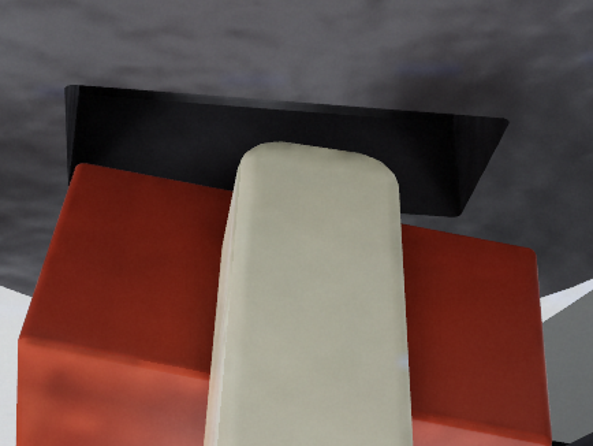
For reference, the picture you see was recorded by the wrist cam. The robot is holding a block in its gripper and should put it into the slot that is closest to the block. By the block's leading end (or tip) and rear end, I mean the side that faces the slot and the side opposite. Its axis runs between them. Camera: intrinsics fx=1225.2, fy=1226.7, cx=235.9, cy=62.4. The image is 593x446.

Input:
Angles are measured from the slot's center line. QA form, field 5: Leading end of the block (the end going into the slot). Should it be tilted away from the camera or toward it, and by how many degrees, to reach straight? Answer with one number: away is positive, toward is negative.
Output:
-17°
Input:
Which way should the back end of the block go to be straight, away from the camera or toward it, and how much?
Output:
Away from the camera, 17 degrees.
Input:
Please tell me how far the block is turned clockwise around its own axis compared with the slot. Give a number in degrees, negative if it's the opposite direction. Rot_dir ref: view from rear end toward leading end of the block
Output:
+1
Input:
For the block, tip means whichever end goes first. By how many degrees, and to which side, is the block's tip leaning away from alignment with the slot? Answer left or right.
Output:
6 degrees, right
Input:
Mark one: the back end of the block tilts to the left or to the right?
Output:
left
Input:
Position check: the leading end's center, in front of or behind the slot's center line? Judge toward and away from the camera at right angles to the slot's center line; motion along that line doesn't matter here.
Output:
in front
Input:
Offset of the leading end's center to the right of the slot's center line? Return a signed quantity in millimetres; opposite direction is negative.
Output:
+1.7
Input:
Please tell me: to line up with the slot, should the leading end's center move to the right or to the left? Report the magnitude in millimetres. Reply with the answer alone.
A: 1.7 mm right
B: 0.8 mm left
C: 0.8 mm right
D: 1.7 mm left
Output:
D
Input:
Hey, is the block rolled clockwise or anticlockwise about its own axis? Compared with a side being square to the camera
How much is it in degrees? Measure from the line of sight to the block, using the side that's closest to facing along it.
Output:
clockwise, 5 deg
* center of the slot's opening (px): [277, 156]
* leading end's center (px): [289, 275]
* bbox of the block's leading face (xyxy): [66, 158, 540, 381]
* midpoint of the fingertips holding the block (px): [271, 311]
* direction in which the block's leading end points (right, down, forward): [0.13, -0.62, 0.78]
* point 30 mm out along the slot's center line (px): [276, 354]
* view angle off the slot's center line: 60 deg
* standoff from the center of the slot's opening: 19.5 mm
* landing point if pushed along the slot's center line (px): [289, 150]
